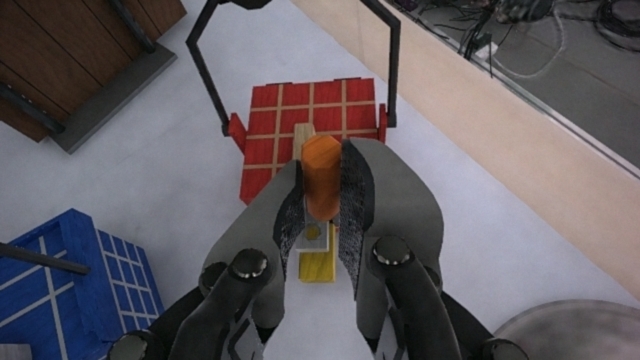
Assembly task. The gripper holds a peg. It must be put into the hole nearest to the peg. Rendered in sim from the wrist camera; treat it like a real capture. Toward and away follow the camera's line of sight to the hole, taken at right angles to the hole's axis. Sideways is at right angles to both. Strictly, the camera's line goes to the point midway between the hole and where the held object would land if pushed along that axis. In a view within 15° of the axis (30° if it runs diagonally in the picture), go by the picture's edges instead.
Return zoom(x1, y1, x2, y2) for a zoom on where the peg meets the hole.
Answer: zoom(280, 160, 380, 260)
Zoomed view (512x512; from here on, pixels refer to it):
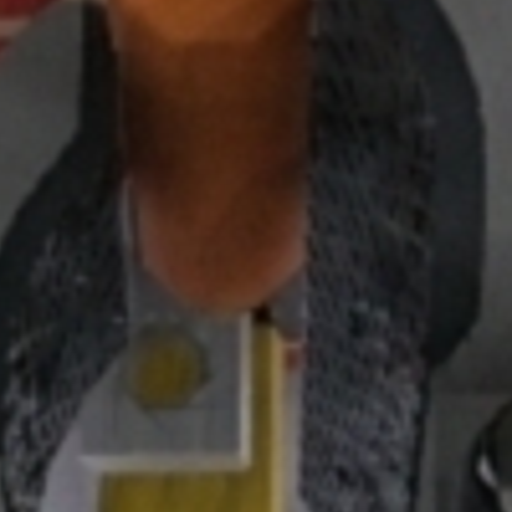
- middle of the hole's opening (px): (161, 365)
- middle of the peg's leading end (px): (225, 305)
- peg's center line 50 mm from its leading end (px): (214, 25)
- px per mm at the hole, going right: 10.1
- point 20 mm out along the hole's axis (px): (127, 300)
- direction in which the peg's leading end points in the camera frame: [0.02, 0.47, 0.88]
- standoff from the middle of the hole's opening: 16.6 mm
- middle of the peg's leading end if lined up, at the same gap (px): (133, 312)

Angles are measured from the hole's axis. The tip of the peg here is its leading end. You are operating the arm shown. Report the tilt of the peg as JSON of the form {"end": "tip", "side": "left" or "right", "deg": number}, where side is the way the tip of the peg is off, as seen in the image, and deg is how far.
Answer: {"end": "tip", "side": "left", "deg": 7}
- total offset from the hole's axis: 8.4 mm
